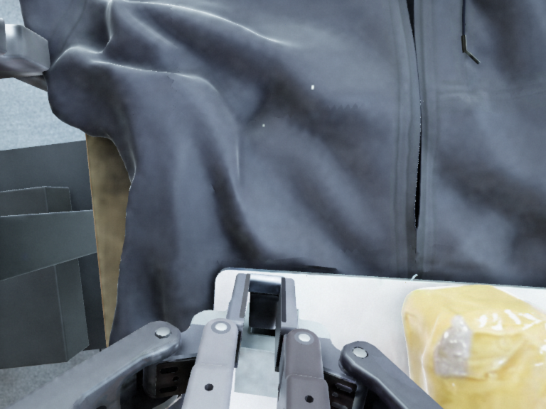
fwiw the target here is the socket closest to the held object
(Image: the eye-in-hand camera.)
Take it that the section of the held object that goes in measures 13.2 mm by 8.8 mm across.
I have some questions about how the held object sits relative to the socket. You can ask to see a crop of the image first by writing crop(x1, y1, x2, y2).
crop(200, 240, 310, 350)
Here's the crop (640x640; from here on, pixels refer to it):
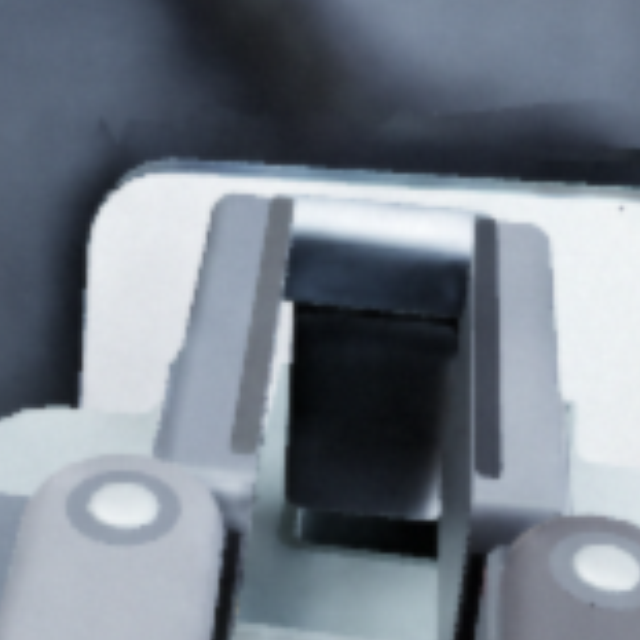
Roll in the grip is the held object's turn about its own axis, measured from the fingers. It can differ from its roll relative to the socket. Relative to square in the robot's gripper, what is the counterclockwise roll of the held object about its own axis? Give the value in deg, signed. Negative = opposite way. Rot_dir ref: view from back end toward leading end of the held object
-1
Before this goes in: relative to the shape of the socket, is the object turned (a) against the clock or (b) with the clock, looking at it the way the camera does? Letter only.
a
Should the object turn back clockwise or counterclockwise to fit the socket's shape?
clockwise
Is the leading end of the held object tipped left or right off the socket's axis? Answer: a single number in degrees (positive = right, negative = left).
1
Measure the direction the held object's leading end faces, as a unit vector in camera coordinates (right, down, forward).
[-0.08, 0.94, 0.34]
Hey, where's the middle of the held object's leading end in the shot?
x=363, y=488
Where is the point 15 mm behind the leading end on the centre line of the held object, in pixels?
x=376, y=332
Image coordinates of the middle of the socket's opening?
x=387, y=510
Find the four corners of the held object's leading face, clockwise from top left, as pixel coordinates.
x=288, y=450, x=444, y=463, x=442, y=529, x=278, y=516
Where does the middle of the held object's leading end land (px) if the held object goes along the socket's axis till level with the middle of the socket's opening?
x=361, y=509
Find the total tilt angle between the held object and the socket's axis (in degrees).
2 degrees
